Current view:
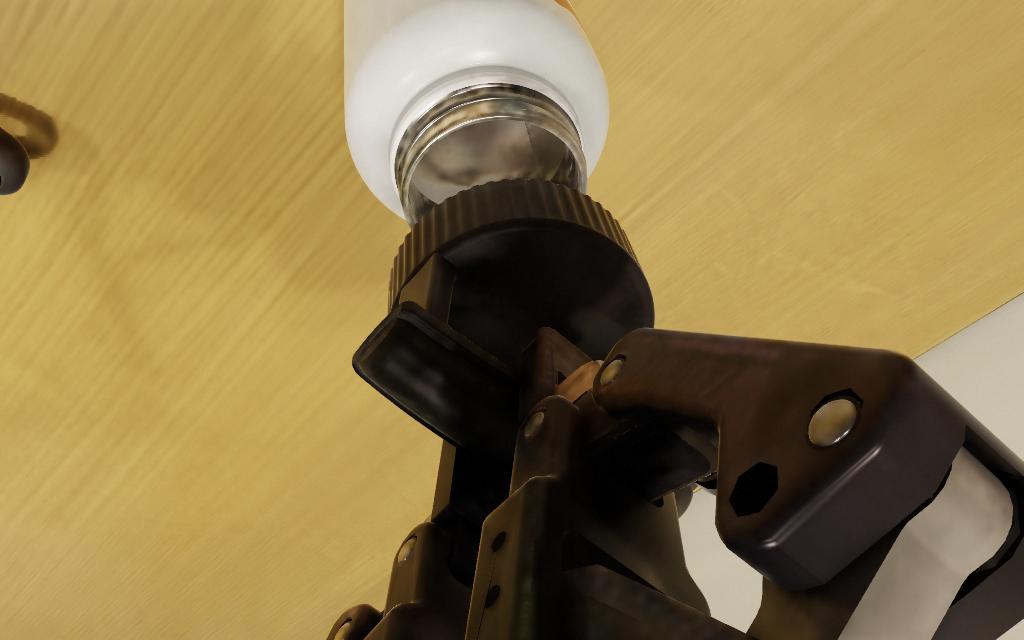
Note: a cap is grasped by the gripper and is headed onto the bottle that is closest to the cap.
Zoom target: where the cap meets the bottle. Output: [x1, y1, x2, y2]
[260, 80, 700, 520]
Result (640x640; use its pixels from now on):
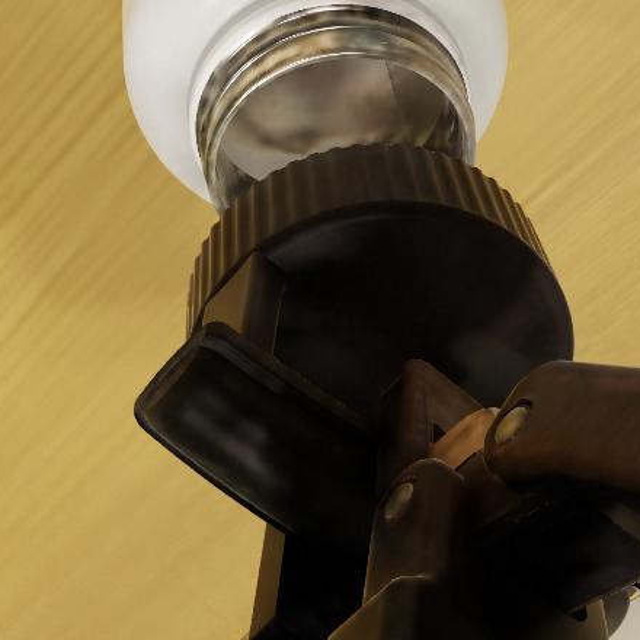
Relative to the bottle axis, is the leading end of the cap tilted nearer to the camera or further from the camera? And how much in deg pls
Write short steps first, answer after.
If it were straight, the cap would be seen about 45° from end-on
It's seen about 35° from end-on
Its rear end leans 45 - 35 = 10° nearer to the camera, so its leading end points further from the camera
Final answer: 10° further
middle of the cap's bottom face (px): [368, 304]
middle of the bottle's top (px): [342, 170]
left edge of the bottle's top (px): [207, 198]
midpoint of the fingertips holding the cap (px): [386, 468]
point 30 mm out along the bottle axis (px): [362, 265]
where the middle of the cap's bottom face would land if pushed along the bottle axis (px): [341, 170]
